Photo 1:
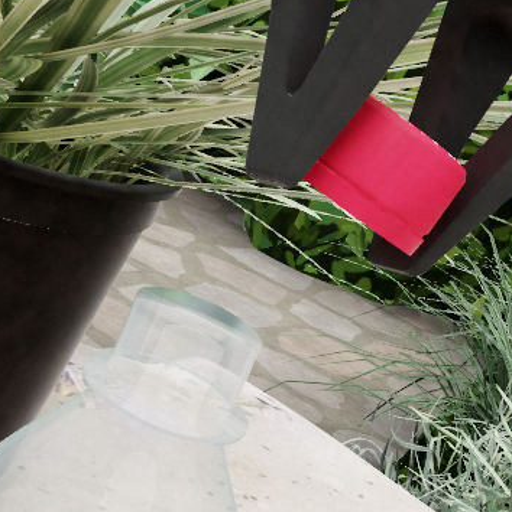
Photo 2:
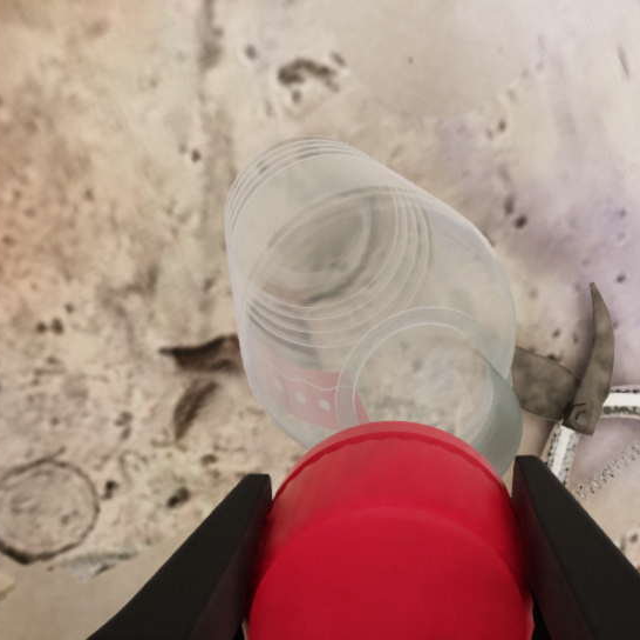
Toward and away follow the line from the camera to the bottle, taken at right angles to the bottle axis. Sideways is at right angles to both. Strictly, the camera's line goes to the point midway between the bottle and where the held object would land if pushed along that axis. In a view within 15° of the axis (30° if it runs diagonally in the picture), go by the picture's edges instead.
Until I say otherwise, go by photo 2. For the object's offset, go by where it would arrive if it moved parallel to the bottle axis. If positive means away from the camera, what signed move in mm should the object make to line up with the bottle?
+7.9 mm

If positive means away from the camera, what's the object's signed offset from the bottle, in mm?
-7.9 mm

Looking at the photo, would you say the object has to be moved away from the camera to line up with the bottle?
Yes

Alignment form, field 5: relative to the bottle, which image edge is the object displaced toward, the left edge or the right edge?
Left edge

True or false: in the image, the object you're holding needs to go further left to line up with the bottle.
False

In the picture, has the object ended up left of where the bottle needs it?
Yes

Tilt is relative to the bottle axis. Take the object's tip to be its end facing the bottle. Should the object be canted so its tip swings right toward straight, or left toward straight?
Left
